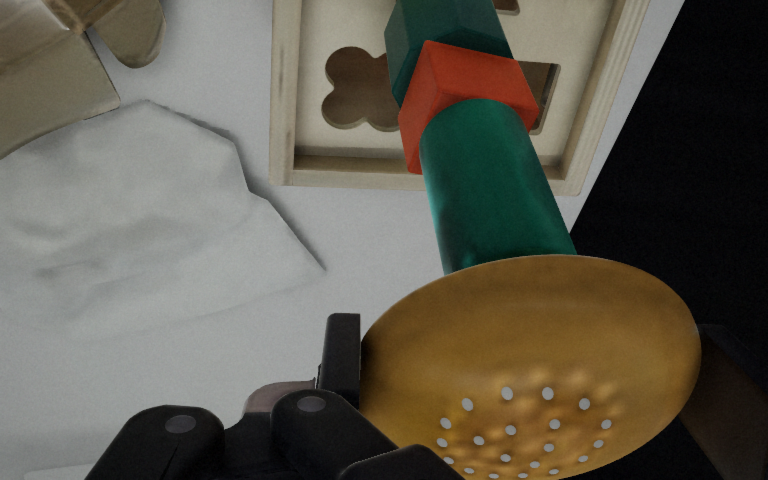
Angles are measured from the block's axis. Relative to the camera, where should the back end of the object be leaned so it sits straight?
Toward the camera

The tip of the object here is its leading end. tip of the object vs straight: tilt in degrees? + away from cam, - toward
-5°

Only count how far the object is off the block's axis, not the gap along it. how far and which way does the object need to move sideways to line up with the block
4.1 mm right

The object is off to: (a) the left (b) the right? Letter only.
a

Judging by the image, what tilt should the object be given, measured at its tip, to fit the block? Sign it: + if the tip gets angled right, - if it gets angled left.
-4°

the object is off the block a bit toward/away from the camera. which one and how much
away, 2.7 mm

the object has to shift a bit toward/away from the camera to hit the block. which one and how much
toward, 2.7 mm
